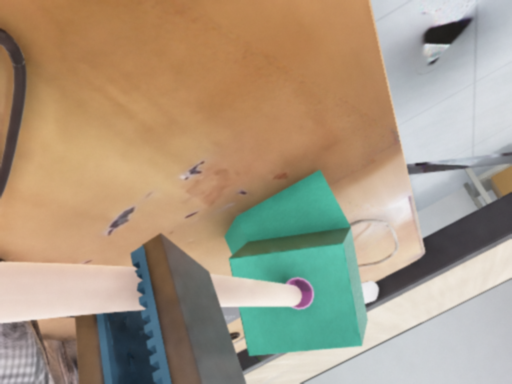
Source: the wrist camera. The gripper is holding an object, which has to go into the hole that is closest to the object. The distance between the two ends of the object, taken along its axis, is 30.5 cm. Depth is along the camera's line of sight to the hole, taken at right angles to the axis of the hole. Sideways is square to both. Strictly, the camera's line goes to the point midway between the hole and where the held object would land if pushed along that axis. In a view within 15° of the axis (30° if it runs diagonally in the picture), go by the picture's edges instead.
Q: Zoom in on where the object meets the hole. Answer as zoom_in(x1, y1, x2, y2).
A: zoom_in(240, 250, 340, 350)
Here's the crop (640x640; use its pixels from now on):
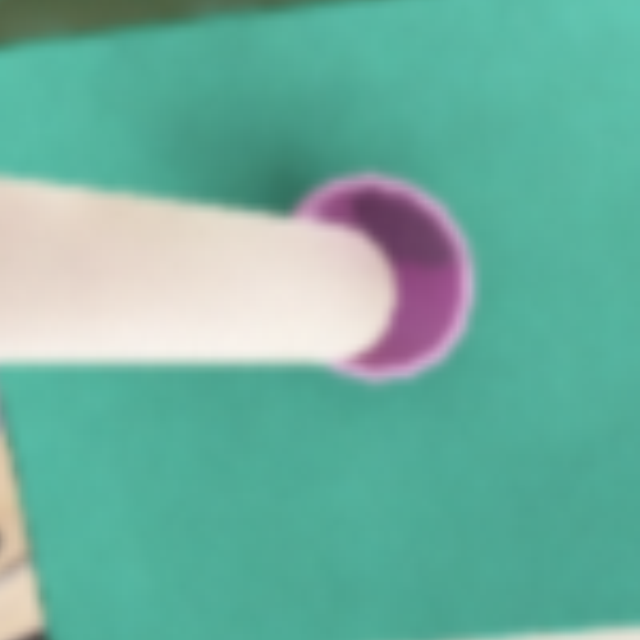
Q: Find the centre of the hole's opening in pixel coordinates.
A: (373, 278)
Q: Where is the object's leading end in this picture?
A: (329, 292)
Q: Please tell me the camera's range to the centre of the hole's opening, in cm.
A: 31.6 cm
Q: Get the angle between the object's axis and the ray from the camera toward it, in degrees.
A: 14°
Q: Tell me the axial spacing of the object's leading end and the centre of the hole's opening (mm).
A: 4 mm
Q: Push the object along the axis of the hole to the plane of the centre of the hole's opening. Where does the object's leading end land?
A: (339, 277)
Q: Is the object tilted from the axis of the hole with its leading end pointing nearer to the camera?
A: No
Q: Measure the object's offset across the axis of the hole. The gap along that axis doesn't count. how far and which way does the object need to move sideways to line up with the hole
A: 2 mm right
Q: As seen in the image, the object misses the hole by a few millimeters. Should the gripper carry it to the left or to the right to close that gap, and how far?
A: To the right, 2 mm
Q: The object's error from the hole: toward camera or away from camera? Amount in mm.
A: Away from camera, 2 mm.
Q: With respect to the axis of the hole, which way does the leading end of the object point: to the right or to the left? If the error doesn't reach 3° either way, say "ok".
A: Right
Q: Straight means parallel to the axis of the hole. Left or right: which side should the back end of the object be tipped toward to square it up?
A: Right
